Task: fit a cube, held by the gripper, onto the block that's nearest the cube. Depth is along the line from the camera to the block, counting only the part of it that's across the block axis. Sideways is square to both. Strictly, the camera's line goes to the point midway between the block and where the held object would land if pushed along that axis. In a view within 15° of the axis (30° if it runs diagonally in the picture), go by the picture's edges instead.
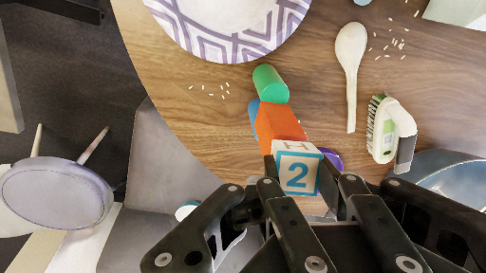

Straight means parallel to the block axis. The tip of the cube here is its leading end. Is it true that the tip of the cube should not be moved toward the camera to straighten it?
No
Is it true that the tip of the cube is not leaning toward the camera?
Yes
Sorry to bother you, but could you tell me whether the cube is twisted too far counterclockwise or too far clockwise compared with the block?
Counterclockwise
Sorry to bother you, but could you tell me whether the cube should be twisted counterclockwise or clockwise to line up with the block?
Clockwise
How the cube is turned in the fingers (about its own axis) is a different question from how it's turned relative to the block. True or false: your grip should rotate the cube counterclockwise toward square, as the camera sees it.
True
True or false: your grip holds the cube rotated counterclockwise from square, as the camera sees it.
False
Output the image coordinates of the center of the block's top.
(285, 150)
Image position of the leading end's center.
(289, 159)
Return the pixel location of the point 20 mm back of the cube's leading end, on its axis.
(294, 168)
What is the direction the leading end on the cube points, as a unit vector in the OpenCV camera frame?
[0.02, -0.23, 0.97]
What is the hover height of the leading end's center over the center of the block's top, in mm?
11
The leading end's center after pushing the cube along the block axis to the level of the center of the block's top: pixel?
(285, 151)
